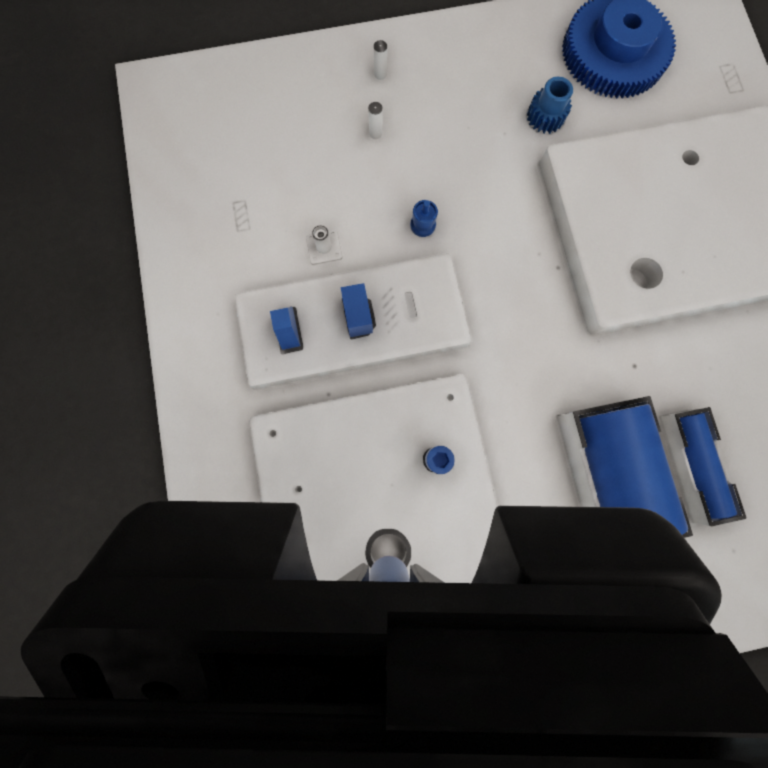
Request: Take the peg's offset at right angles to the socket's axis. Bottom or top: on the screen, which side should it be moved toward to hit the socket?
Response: top
